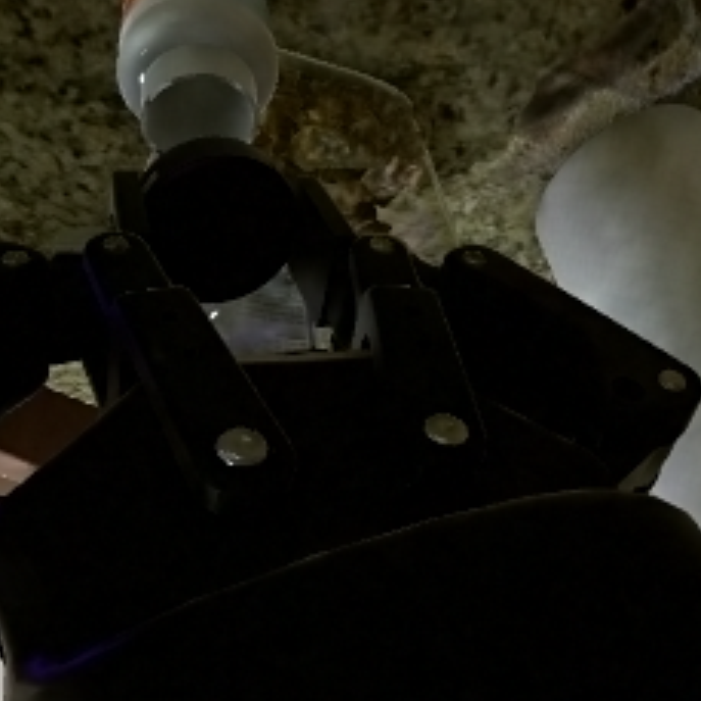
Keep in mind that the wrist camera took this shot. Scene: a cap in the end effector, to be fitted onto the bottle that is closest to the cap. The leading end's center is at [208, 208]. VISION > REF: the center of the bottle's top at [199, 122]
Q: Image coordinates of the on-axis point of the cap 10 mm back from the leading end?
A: [216, 227]

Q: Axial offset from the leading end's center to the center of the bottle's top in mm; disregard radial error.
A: 30.3 mm

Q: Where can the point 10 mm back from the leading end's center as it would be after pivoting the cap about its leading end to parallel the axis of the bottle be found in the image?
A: [208, 238]

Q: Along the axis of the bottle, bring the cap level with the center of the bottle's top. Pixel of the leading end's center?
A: [206, 131]

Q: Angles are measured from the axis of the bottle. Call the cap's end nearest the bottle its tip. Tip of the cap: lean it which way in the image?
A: Right

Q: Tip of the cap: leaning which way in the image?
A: Left

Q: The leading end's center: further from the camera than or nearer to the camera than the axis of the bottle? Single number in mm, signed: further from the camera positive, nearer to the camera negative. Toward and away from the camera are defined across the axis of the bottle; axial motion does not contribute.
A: 3.3

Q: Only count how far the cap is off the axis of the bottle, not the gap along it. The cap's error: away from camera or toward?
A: Away from the camera.

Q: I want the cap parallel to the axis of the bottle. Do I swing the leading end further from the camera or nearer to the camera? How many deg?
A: nearer, 19 deg

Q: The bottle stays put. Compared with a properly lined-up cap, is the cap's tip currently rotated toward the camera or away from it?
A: The tip is rotated 19° away from the camera.

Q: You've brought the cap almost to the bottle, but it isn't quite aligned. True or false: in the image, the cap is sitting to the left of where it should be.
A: False
